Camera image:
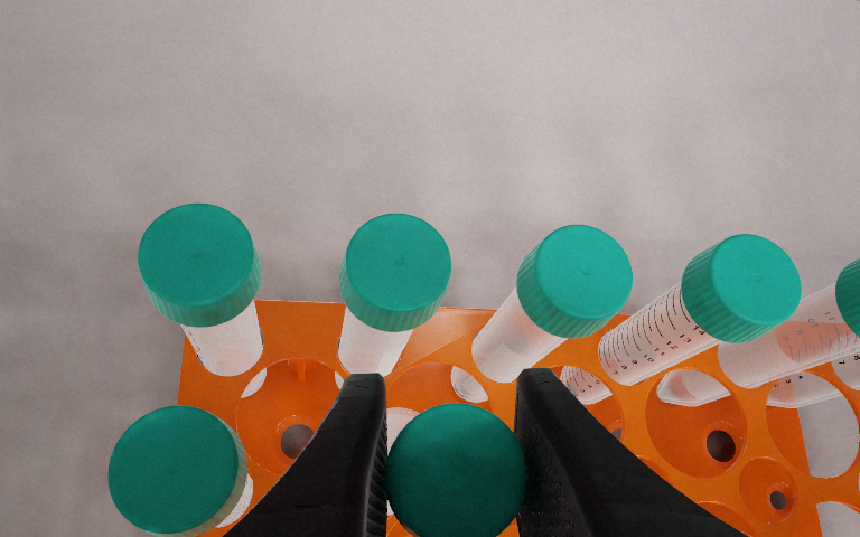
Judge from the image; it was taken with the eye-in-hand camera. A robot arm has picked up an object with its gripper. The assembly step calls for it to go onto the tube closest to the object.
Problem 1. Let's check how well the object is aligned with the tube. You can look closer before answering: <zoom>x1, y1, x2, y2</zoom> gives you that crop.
<zoom>300, 247, 590, 537</zoom>
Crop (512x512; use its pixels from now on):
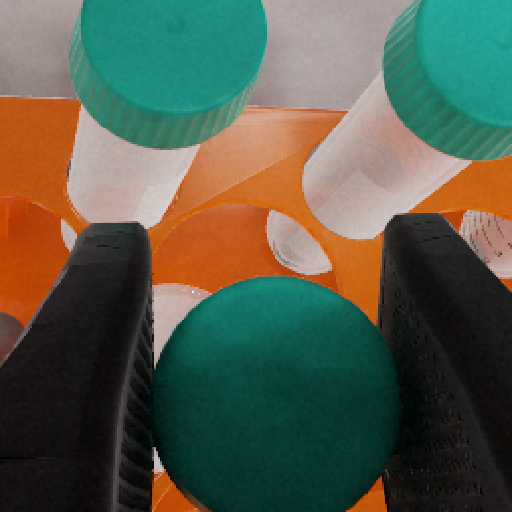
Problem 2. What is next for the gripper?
Swing the object's rear end 8.3° to the right and 2.6° toward the top of the picture, pivoting on its leading end. Shift the object 7.5 mm to the left and 4.0 mm toward the top of the picture. Then push it straight on.
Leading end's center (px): (271, 405)
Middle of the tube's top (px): (172, 369)
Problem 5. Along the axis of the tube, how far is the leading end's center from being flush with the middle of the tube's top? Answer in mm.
Can't tell exactly when looking along the axis: about 4 to 18 mm. A side view would settle it.
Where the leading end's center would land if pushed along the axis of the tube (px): (250, 414)
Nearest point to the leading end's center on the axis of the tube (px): (186, 356)
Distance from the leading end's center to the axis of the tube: 8.6 mm
